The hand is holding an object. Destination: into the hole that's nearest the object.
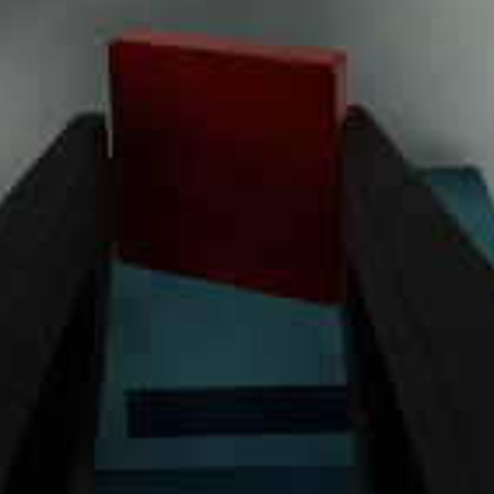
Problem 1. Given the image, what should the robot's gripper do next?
Turn the object 21 degrees counterclockwise, as seen from its rear end. Shift the object 1.6 mm right. Then slide it straight in.
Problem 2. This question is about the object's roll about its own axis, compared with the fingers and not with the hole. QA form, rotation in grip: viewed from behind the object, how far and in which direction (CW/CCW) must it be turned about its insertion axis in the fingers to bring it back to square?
23° CCW
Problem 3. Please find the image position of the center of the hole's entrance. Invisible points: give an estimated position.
(249, 409)
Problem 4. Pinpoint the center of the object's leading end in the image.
(229, 276)
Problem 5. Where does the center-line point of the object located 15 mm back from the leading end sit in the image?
(225, 140)
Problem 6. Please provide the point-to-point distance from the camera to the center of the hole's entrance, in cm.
12.3 cm
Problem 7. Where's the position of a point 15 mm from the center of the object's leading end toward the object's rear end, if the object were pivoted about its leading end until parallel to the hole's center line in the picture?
(224, 142)
